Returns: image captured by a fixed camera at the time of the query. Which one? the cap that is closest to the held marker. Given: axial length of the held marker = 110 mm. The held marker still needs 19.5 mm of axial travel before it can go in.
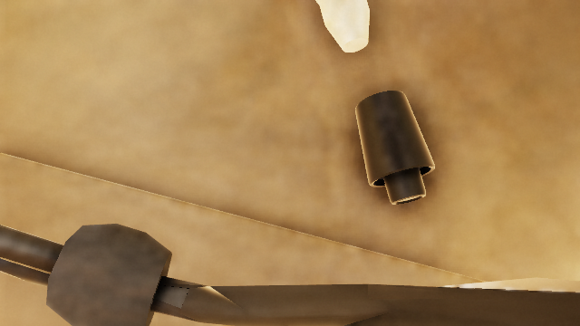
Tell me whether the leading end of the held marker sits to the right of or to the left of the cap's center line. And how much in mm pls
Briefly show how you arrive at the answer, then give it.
Leading end at x=355, y=45, cap at x=380, y=102
Gap along the axis ≈ 19.5 mm
Pushed straight in, it lands at x=372, y=102
Its miss has a component of 7.7 px to the left
Scale that way ≈ 3.44 px/mm
Offset = 7.7 / 3.44 = 2.2 mm
So: left, 2.2 mm
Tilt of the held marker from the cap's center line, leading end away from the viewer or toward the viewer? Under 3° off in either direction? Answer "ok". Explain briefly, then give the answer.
Leading end at x=355, y=45
10 mm back along its center line: x=347, y=17
If it were straight, that would be at x=347, y=17
The difference has a component of 0.1 px toward the viewer
At about 1.69 px/mm, that's 0.1 / 1.69 = 0.1 mm
Its tail end leans asin(0.1 / 10) = 1° that way, so its leading end points away from the viewer
So: ok
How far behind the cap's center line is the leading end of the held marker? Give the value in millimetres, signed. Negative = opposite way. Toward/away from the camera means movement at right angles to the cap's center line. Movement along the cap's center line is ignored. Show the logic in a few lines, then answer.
Leading end at x=355, y=45, cap at x=380, y=102
Gap along the axis ≈ 19.5 mm
Pushed straight in, it lands at x=372, y=102
Its miss has a component of 2.4 px toward the viewer
Scale that way ≈ 1.17 px/mm
Offset = 2.4 / 1.17 = 2.1 mm
So: -2.1
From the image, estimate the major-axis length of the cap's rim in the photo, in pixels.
50 px
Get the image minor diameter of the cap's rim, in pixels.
17 px
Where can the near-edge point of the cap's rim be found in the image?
x=377, y=94
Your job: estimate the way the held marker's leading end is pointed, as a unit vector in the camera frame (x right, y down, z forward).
[0.22, 0.94, -0.27]
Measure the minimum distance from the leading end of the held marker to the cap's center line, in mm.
3.0 mm
